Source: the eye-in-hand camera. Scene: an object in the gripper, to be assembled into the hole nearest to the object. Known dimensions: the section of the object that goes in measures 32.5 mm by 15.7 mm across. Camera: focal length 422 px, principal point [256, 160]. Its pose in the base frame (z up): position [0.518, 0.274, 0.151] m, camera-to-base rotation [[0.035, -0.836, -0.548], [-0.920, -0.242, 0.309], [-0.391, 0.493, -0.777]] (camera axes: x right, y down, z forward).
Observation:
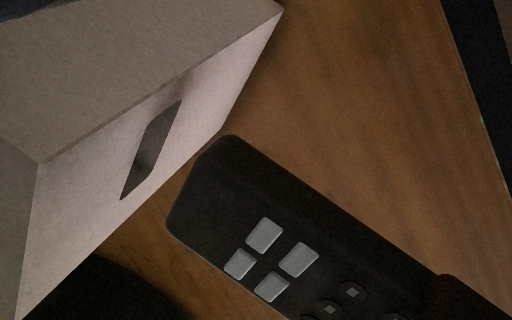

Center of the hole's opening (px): [149, 152]
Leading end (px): [189, 178]
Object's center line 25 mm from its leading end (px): [267, 233]
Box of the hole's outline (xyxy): [117, 96, 184, 204]
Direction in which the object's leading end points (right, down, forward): [-0.82, -0.57, 0.05]
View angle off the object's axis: 81 degrees

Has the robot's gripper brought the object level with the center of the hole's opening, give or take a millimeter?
No
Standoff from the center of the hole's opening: 14 mm
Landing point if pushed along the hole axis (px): [147, 148]
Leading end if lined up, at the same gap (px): [190, 181]
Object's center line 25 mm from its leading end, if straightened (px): [267, 233]

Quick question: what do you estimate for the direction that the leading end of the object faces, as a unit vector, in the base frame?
[0.42, 0.91, 0.00]

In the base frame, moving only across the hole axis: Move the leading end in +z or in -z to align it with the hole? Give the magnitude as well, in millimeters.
3 mm -z

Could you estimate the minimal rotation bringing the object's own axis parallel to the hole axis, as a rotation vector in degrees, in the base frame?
[0, 0, 0]

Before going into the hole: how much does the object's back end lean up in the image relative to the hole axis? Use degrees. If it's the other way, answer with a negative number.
0

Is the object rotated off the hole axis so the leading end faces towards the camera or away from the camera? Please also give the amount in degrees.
0 degrees

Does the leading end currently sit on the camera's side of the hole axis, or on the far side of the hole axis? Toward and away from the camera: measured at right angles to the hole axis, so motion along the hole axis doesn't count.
Camera's side

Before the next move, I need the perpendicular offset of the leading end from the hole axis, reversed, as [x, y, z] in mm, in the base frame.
[-3.3, 1.6, -2.9]
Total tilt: 0 degrees
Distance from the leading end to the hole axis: 5 mm
